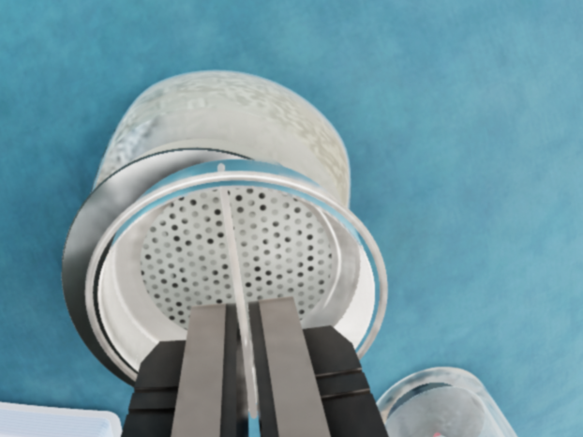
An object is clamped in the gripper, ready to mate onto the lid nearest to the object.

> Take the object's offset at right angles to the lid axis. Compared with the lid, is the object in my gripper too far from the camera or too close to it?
It's too close to the camera.
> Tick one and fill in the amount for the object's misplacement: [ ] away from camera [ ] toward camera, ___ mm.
Toward camera, 12 mm
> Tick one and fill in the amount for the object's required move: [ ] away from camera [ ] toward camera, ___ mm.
Away from camera, 12 mm
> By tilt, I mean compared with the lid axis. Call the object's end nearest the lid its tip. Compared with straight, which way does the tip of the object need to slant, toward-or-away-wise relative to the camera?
Away from the camera
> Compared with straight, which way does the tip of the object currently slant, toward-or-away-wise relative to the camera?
Toward the camera
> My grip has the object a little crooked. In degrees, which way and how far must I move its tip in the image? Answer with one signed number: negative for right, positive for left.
-5°
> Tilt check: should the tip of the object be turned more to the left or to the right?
right
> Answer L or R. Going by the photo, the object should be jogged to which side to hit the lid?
L
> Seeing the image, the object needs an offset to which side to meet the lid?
The left
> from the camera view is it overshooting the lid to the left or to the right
to the right
